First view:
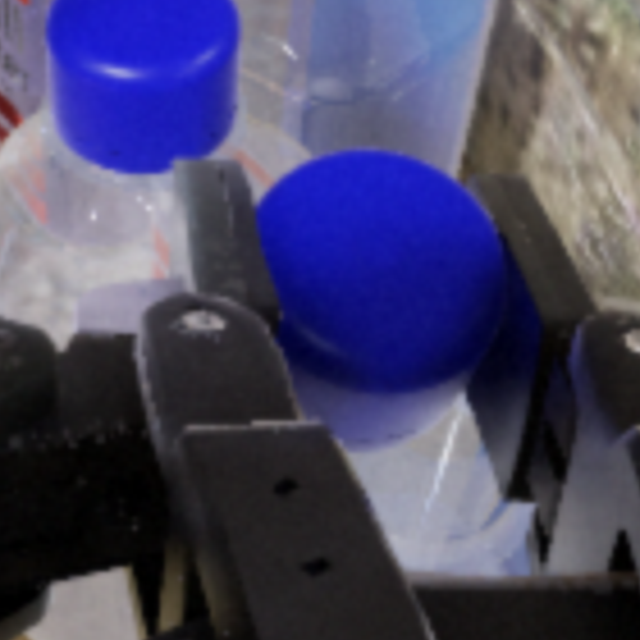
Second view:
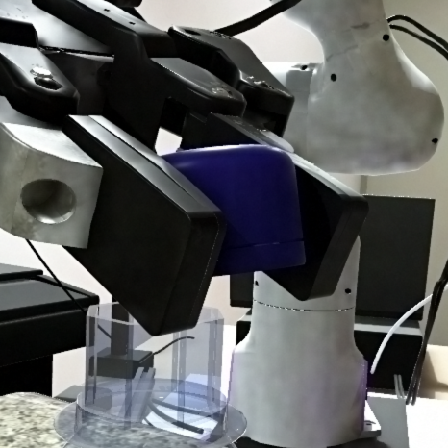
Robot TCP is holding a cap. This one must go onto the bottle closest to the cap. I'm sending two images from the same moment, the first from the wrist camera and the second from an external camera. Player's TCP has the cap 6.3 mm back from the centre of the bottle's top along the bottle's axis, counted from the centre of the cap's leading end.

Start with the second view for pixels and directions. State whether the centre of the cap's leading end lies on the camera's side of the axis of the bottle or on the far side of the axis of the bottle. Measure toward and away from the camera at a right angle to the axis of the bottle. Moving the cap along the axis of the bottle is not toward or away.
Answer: far side

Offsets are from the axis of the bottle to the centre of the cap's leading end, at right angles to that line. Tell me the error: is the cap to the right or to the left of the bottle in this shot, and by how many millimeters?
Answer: To the right, 11.3 millimeters

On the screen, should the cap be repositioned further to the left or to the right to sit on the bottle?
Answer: It should be repositioned further to the left.

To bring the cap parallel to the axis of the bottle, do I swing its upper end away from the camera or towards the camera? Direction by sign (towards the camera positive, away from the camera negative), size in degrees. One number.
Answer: 6.3

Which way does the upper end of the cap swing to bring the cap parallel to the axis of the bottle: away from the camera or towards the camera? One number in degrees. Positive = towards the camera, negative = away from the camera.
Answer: 6.3
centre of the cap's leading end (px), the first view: [348, 336]
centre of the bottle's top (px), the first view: [444, 389]
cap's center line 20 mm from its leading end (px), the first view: [381, 254]
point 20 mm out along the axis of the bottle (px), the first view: [474, 286]
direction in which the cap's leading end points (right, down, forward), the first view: [-0.04, 0.46, 0.88]
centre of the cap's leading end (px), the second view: [223, 273]
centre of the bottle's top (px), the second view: [155, 311]
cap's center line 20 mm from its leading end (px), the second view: [210, 159]
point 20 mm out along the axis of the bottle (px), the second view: [160, 192]
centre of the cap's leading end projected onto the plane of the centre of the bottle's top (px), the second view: [221, 308]
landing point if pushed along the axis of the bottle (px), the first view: [343, 367]
